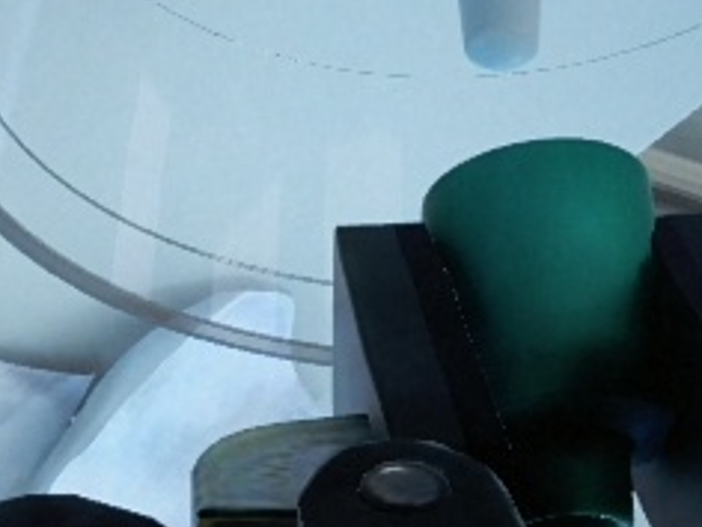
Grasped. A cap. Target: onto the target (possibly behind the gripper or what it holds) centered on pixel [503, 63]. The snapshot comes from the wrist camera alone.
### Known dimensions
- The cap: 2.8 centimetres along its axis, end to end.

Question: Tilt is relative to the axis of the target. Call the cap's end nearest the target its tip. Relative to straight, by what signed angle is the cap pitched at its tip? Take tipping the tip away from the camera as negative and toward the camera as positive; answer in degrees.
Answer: +4°

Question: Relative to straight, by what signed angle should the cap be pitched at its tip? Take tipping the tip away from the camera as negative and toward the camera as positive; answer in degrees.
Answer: -4°

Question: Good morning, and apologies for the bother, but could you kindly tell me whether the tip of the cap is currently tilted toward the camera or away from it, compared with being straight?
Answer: Toward

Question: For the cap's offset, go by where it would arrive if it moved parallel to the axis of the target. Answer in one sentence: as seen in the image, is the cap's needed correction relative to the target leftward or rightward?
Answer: Its needed correction is leftward.
